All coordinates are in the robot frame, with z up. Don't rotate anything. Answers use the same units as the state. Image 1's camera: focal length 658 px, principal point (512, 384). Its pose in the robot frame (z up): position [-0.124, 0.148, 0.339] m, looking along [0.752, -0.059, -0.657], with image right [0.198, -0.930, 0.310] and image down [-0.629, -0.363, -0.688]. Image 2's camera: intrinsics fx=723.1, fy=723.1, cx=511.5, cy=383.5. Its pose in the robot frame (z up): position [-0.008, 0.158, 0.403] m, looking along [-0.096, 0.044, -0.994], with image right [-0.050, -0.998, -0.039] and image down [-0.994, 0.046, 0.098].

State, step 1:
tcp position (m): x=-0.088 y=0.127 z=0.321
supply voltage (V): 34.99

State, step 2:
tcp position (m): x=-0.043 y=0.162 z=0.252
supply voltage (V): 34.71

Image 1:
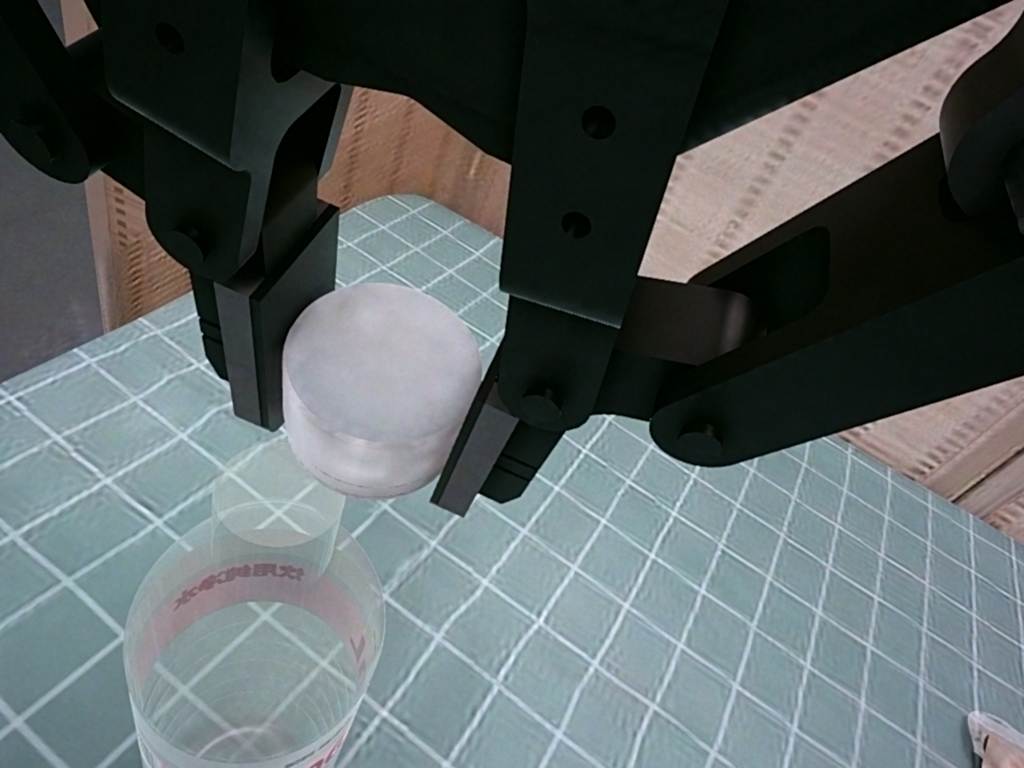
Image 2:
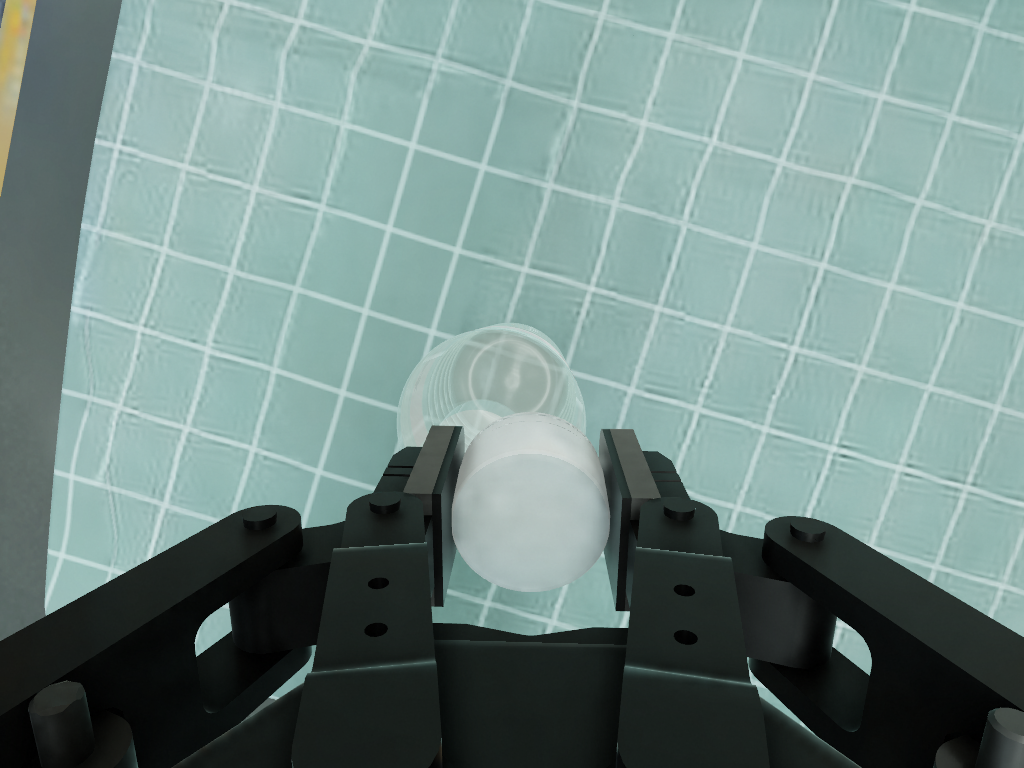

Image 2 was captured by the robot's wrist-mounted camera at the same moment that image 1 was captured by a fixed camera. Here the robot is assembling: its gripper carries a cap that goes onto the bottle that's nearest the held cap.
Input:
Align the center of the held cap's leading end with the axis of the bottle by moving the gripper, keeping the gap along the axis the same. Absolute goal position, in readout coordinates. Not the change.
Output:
x=-0.044 y=0.177 z=0.252
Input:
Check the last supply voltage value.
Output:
34.71 V
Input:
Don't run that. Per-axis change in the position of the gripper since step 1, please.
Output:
x=0.045 y=0.035 z=-0.069
